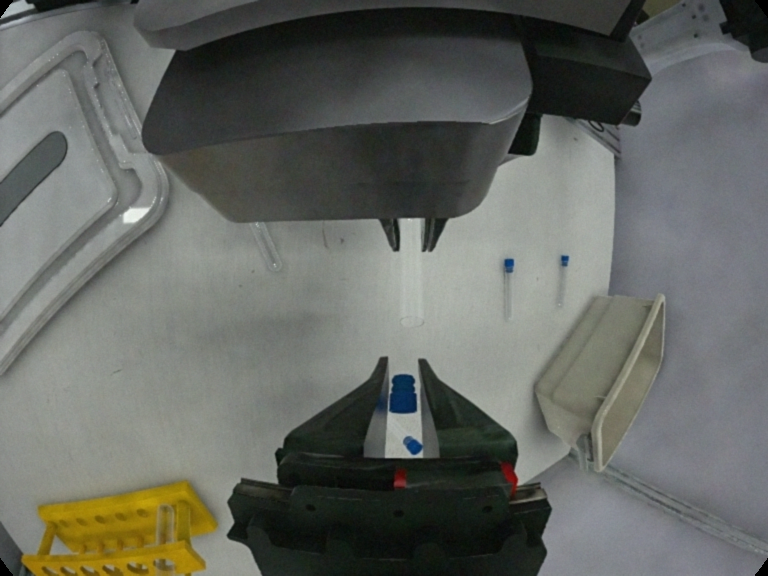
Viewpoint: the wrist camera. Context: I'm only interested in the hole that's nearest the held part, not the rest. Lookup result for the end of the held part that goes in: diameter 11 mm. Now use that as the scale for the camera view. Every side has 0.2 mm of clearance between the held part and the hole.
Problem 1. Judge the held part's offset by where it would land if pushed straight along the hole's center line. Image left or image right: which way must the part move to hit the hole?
Image right

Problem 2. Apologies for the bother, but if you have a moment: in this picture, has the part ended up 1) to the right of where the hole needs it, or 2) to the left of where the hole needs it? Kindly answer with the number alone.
2

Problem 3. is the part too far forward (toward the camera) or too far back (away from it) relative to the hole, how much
too far back, 4 mm

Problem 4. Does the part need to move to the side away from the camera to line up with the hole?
No

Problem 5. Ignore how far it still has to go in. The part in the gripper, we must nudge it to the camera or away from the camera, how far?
To the camera, 4 mm.
